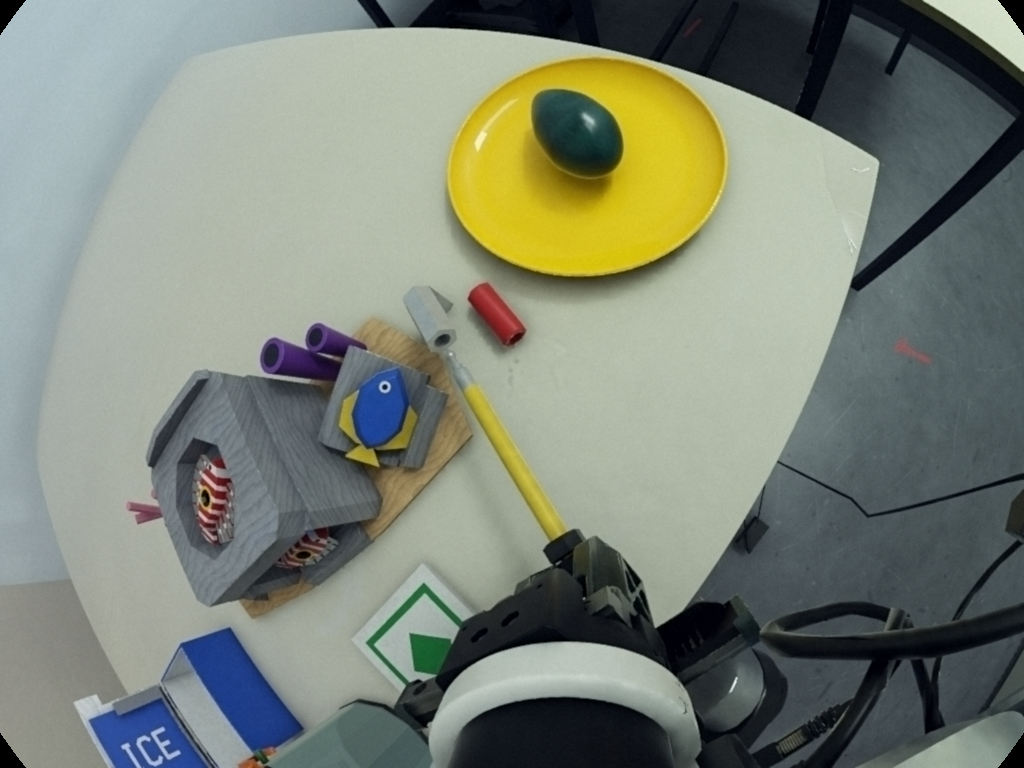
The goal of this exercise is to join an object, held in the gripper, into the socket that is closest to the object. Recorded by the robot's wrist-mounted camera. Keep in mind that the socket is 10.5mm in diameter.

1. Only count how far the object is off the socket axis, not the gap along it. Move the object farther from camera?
Yes
